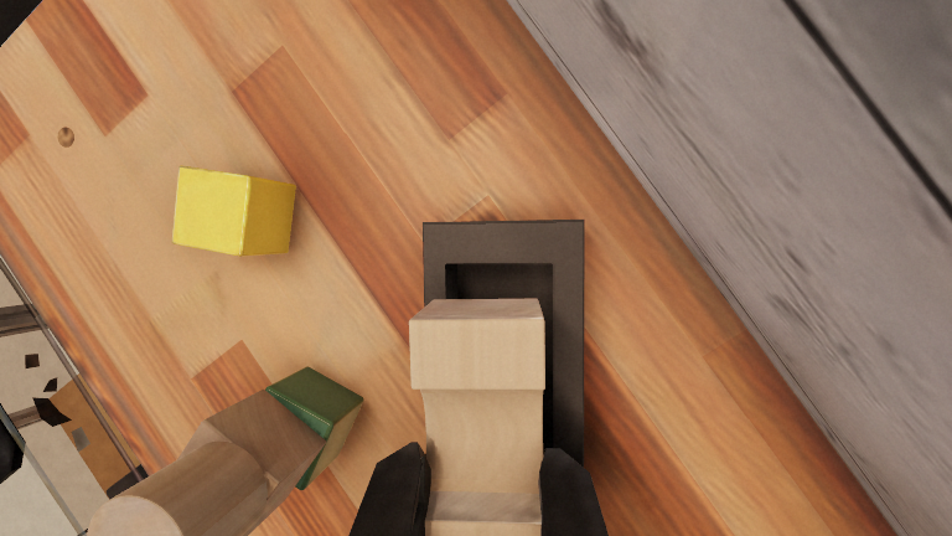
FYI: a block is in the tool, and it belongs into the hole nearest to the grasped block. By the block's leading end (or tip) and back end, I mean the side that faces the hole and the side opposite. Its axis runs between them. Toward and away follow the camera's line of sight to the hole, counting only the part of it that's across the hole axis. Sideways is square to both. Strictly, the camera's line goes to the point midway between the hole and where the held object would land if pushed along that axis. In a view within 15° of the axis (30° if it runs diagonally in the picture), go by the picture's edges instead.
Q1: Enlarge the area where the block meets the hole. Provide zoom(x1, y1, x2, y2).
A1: zoom(230, 36, 730, 536)
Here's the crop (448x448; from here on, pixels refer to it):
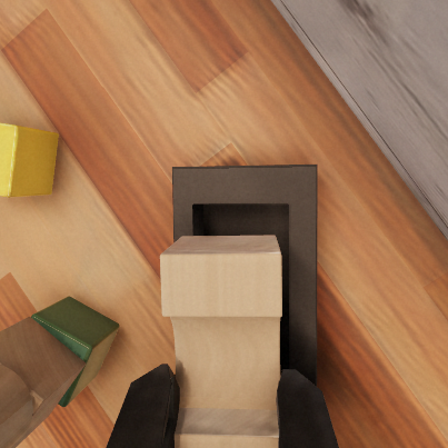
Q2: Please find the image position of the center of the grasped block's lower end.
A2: [230, 331]
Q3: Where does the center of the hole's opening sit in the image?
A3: [240, 297]
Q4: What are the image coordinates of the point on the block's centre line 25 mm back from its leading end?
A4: [224, 368]
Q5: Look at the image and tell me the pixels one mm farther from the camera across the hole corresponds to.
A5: 2.8
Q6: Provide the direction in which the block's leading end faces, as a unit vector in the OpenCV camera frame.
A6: [0.09, -0.08, 0.99]
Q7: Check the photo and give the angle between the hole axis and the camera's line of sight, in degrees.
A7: 17 deg
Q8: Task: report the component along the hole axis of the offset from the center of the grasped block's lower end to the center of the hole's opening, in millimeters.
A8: 13.7 mm
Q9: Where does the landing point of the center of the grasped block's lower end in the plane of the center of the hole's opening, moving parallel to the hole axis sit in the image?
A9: [236, 317]
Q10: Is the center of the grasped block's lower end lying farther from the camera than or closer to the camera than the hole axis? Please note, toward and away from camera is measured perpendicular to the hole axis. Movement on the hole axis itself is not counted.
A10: Farther
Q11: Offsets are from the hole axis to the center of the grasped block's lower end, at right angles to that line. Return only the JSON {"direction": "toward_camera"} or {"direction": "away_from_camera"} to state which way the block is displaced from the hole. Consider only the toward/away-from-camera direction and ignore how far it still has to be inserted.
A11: {"direction": "away_from_camera"}
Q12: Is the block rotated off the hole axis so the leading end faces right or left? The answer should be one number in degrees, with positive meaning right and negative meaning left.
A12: -5
